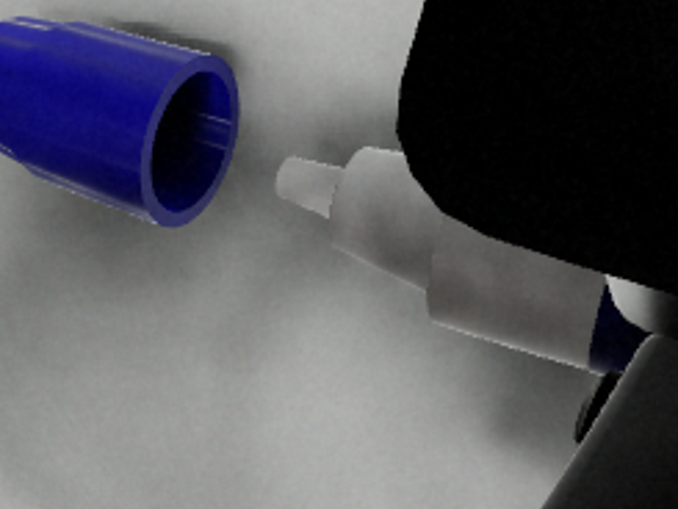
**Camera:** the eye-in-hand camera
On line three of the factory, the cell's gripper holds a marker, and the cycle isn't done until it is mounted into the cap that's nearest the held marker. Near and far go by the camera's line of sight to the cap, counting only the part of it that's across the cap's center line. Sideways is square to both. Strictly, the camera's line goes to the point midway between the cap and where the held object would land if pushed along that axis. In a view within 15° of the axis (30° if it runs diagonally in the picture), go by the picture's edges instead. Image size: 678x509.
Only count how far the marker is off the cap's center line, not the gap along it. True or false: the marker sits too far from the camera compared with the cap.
False
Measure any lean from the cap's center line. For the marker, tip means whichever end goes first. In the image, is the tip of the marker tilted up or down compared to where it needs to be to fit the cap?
up
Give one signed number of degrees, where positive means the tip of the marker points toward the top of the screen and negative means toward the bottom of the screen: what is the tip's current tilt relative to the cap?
2
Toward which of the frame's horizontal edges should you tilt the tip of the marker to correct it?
Toward the bottom edge
